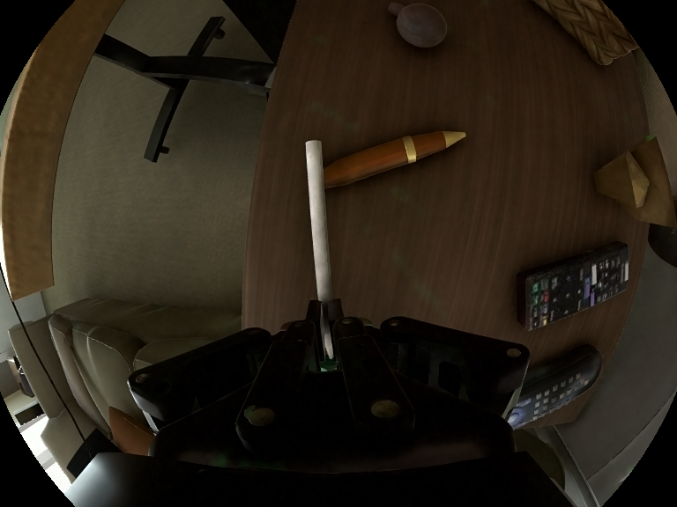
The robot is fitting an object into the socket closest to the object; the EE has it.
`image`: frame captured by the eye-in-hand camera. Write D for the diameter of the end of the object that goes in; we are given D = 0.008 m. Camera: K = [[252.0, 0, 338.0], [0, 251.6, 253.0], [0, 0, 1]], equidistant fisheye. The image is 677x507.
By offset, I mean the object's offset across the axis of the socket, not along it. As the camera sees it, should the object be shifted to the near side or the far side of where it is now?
the near side
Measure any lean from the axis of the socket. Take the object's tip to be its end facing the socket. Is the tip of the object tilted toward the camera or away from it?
toward
